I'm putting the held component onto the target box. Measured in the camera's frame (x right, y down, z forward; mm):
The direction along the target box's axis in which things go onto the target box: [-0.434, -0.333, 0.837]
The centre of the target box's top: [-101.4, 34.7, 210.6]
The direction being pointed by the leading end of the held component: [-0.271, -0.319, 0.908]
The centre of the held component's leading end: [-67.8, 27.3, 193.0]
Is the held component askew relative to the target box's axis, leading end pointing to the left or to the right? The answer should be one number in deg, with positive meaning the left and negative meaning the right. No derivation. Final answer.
-10
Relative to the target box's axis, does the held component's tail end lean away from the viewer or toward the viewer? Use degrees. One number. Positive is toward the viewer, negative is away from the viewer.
2
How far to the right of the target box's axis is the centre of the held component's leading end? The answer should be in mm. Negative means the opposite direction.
24.3
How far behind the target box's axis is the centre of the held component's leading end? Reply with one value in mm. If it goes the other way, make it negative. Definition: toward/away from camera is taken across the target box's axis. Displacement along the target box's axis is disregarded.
-13.3
